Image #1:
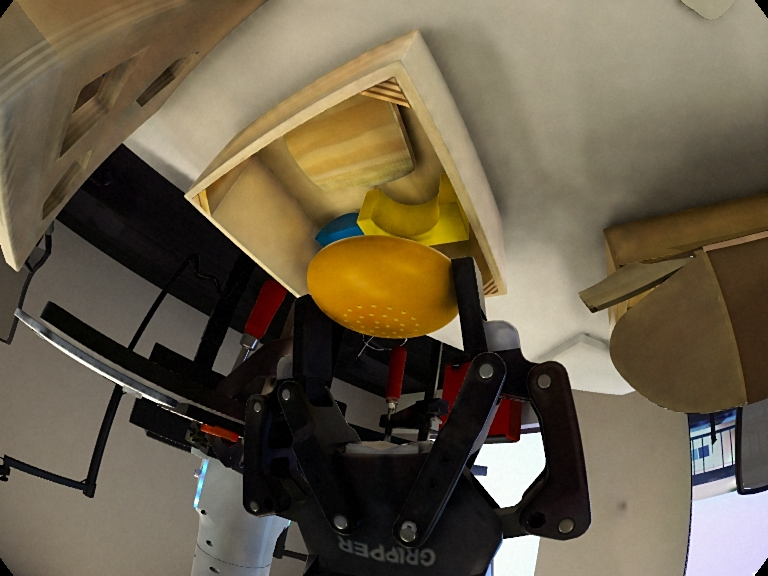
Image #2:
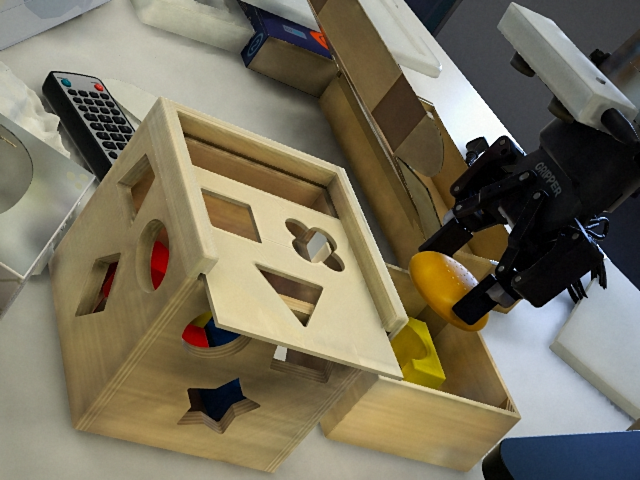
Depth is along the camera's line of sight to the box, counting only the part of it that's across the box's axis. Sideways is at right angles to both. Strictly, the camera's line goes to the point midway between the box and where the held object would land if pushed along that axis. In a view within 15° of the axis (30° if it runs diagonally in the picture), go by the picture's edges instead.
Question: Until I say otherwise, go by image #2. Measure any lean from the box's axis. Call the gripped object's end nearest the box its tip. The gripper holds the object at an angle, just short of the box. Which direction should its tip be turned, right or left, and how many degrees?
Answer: Right, 3 degrees
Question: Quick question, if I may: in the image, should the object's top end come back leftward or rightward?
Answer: It should come back 3° leftward.
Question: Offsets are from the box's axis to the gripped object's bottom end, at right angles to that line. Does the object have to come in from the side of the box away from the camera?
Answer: Yes
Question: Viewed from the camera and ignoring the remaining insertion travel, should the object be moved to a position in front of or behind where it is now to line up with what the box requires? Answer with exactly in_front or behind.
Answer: in_front
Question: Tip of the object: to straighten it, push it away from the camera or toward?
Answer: Away
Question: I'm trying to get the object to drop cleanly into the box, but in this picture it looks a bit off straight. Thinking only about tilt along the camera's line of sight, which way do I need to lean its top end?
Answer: Toward the camera
